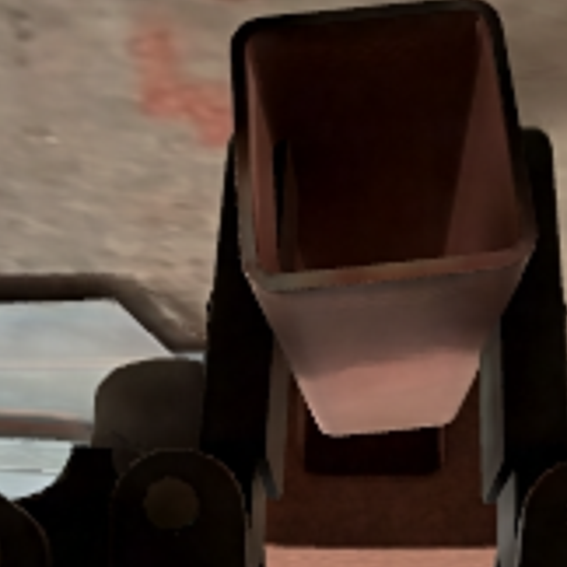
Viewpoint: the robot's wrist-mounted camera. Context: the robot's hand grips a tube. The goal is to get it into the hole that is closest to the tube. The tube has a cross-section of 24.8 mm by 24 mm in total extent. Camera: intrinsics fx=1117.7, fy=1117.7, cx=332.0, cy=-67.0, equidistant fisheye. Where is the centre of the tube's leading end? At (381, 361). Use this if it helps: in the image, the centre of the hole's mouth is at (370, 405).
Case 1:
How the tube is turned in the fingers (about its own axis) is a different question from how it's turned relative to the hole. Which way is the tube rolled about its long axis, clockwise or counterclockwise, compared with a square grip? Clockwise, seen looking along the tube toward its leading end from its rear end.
counterclockwise
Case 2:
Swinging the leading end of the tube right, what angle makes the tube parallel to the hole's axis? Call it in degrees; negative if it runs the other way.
0
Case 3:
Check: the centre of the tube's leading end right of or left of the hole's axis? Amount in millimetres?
2.4 mm right
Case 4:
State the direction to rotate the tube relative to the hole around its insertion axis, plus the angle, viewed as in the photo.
clockwise, 6°
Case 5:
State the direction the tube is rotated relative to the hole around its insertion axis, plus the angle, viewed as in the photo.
counterclockwise, 6°
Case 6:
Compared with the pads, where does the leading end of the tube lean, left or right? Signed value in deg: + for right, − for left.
1
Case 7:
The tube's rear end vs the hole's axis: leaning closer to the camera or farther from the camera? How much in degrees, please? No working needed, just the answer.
10° closer
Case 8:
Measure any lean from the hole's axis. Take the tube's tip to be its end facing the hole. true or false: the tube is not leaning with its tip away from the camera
false
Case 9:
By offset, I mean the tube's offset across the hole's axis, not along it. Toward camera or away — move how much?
2.3 mm toward the camera.
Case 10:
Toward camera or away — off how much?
2.3 mm away from the camera.
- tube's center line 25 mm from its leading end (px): (381, 333)
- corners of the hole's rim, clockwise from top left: (301, 336), (442, 337), (443, 475), (295, 474)
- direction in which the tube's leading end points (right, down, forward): [0.04, 0.53, 0.85]
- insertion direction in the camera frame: [0.05, 0.67, 0.74]
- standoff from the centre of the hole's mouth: 17.7 mm
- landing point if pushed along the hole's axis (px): (382, 392)
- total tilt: 10°
